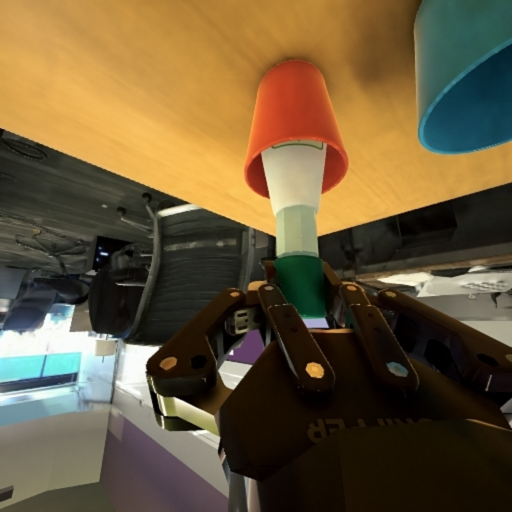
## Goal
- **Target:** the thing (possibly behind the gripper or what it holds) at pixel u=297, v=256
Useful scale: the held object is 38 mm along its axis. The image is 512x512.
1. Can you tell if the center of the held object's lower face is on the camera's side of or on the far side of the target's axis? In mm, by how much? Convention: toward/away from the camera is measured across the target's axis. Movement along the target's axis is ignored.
Unclear from this view: somewhere between 2.0 mm to the camera's side and 10.0 mm to the far side. I'd look again from closer, or from another side.
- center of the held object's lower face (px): (297, 261)
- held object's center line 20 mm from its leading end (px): (298, 290)
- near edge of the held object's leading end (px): (297, 254)
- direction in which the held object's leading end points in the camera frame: [0.03, -0.96, 0.29]
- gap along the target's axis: 2.8 mm
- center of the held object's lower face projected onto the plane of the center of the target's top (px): (297, 257)
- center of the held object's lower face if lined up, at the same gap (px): (297, 260)
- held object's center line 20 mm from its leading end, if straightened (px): (299, 290)
